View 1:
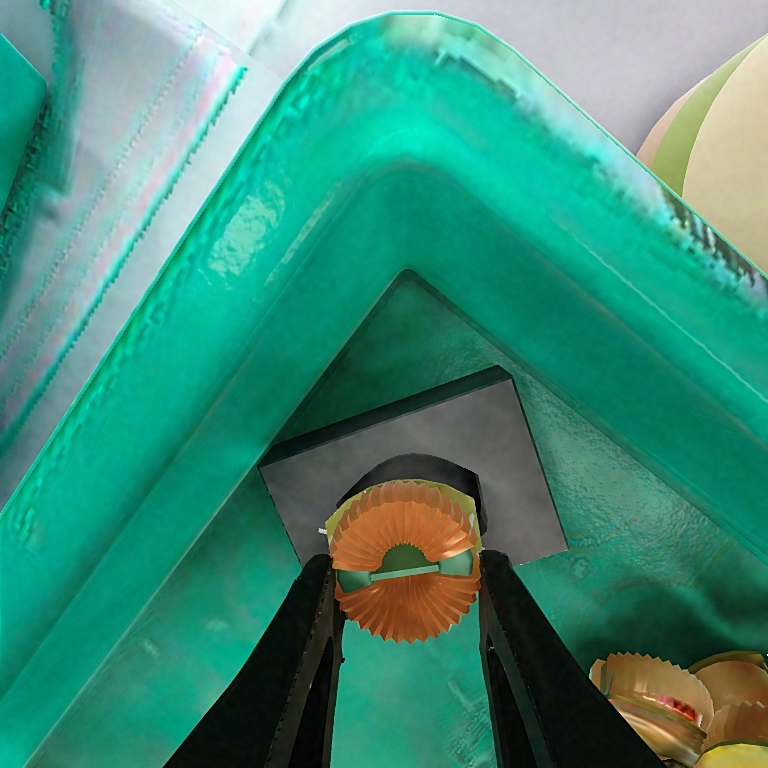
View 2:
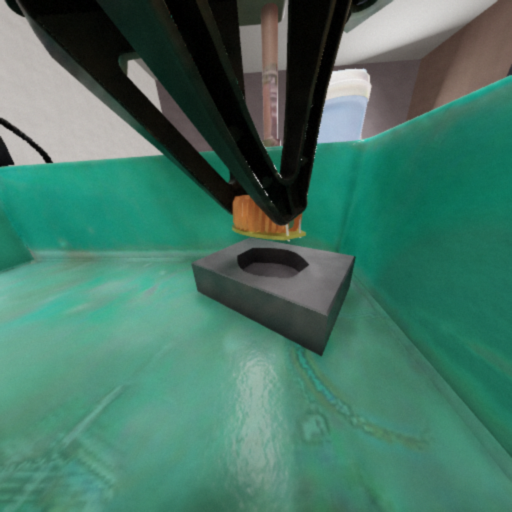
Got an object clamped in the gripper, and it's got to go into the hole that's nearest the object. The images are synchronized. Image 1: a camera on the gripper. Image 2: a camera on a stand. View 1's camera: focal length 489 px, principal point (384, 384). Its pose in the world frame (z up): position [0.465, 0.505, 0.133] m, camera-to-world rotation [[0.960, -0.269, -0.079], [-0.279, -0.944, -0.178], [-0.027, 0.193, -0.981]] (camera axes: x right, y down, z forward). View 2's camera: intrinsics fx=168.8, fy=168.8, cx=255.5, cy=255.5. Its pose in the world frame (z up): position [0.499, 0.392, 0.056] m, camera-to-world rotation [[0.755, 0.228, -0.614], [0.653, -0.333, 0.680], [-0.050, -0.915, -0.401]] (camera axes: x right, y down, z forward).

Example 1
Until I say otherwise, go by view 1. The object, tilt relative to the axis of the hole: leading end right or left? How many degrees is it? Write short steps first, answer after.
Leading end at (403, 541)
10 mm back along its center line: (402, 561)
If it were straight, that would be at (403, 567)
The difference has a component of 0.6 px left
At about 5.0 px/mm, that's 0.6 / 5.0 = 0.1 mm
Its rear end leans asin(0.1 / 10) = 1° that way, so its leading end points right
So: Right, 1°
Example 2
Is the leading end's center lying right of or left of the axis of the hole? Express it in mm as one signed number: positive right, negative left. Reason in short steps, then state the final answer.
Leading end at (403, 541), hole at (415, 513)
Gap along the axis ≈ 13.2 mm
Pushed straight in, it lands at (402, 514)
Its miss has a component of 12.8 px left
Scale that way ≈ 4.06 px/mm
Offset = 12.8 / 4.06 = 3.2 mm
So: -3.2
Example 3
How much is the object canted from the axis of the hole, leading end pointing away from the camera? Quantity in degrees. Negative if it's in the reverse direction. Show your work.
If it were straight, the object would be seen about 29° from end-on
It's seen about 22° from end-on
Its rear end leans 29 - 22 = 7° closer to the camera, so its leading end points farther from the camera
So: 7
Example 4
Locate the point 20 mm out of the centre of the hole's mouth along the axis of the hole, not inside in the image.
(418, 557)
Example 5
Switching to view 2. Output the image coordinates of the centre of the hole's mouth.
(270, 259)
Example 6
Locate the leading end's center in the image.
(265, 232)
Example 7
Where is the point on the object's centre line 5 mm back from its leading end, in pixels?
(265, 221)
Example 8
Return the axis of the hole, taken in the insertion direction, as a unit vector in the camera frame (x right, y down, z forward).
[0.05, 0.91, 0.40]
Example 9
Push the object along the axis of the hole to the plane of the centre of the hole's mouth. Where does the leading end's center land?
(266, 258)
